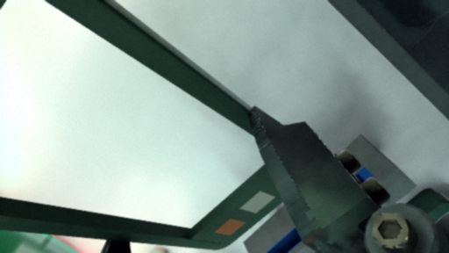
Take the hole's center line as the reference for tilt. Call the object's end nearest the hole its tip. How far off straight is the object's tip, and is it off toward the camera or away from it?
4°, away from the camera
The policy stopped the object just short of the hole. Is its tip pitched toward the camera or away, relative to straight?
Its tip is pitched away from the camera.
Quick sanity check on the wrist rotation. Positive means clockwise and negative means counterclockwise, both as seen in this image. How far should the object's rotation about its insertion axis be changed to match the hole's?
-2°
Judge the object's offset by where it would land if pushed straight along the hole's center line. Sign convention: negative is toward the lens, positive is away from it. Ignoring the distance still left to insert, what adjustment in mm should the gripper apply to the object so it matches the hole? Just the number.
-10.9
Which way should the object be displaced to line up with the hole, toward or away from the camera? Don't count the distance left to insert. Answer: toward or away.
toward
